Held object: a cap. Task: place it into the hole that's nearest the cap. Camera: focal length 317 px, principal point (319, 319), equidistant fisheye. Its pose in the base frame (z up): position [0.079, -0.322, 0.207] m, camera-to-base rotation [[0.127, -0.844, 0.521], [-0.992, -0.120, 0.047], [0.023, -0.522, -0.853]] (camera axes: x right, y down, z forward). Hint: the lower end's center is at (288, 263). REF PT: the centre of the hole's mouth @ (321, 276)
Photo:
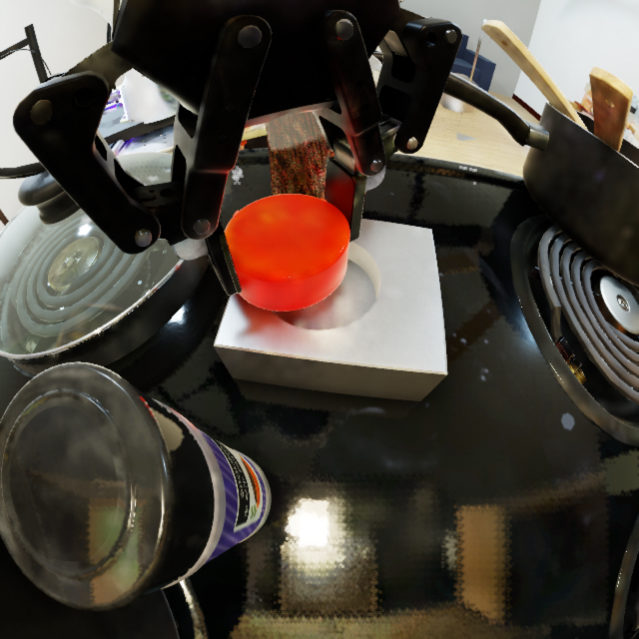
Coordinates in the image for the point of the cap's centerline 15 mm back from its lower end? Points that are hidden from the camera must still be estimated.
(286, 241)
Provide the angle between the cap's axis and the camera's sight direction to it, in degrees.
42 degrees
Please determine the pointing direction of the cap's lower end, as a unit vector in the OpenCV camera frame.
[-0.01, 0.53, 0.85]
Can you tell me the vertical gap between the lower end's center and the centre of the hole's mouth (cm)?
0.09 cm
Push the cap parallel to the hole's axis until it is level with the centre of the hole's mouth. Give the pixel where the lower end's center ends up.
(288, 265)
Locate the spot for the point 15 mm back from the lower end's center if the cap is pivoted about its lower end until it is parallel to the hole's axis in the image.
(286, 241)
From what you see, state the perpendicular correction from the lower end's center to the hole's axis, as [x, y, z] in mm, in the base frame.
[-5.0, -16.2, 0.0]
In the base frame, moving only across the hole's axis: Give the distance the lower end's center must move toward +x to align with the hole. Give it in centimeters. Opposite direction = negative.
-0.50
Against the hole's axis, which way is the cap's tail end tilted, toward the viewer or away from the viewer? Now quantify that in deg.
0 degrees
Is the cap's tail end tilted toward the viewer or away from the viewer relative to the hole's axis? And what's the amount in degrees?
0 degrees
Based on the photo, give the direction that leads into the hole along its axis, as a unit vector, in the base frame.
[0.00, 0.00, -1.00]
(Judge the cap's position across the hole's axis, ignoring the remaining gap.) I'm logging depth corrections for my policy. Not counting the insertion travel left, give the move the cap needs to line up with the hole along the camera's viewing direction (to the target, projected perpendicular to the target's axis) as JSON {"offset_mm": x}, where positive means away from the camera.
{"offset_mm": -7.7}
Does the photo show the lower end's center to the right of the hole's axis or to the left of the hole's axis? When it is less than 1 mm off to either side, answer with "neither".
Left
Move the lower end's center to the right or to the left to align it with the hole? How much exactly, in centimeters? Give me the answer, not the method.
Right, 1.51 cm
